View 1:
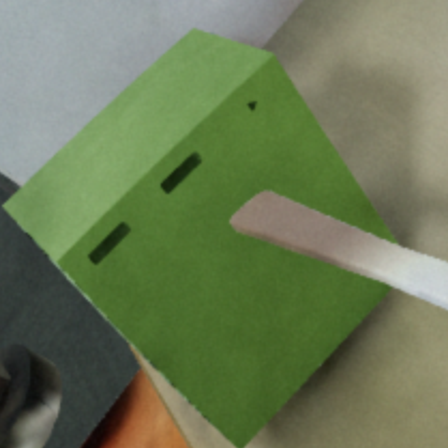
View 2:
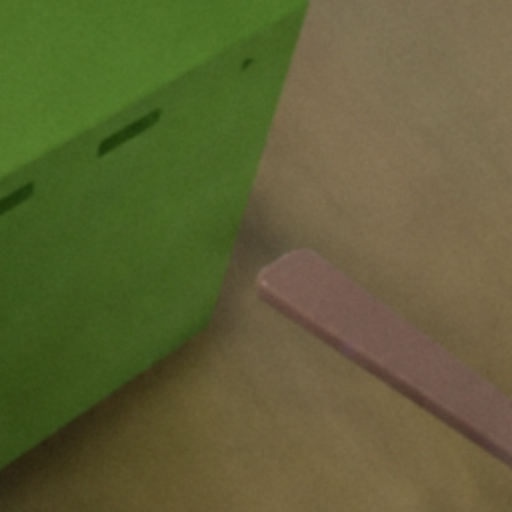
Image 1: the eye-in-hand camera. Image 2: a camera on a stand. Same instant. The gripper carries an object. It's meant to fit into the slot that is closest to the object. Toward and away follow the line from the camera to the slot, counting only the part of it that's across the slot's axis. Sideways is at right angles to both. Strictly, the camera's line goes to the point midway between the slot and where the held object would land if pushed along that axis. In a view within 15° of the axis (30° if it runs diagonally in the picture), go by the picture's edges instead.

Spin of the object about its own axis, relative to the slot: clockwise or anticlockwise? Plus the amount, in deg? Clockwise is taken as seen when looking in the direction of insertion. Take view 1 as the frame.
clockwise, 5°

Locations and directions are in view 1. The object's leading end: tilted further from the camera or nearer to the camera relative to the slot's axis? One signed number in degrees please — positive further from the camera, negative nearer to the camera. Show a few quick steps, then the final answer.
Leading end at (247, 208)
50 mm back along its center line: (365, 254)
If it were straight, that would be at (376, 282)
The difference has a component of 21.8 px nearer to the camera
At about 4.09 px/mm, that's 21.8 / 4.09 = 5.3 mm
Its back end leans asin(5.3 / 50) = 6° that way, so its leading end points further from the camera
So: +6

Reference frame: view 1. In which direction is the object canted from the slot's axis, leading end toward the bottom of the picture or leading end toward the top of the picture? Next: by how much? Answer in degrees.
down, 4°

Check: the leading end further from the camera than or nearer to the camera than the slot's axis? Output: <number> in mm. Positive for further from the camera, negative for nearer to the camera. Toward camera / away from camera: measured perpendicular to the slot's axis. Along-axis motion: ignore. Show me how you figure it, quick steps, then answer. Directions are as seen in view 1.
View 1: leading end at (247, 208), slot at (181, 172)
View 2: leading end at (274, 266), slot at (129, 132)
Let g be the gap along the axis, d the offset away from view 1's camera, and s the offset downward in view 1
s ≈ -0.6 mm
In view 1 it looks 16.9 mm out along the axis: 0.49 g + 0.87 d = 16.9
In view 2 it looks 27.5 mm out along the axis: 0.91 g + 0.4 d - 0.14 s = 27.5
Solving: g = 28.7 mm, d = 3.3 mm
So: +3.3
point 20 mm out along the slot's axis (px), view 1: (217, 194)
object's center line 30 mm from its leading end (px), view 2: (442, 385)
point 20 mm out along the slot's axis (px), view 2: (227, 219)
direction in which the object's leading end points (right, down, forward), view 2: [-0.75, -0.53, 0.39]
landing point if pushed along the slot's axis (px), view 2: (134, 141)
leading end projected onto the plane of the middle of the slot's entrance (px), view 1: (192, 176)
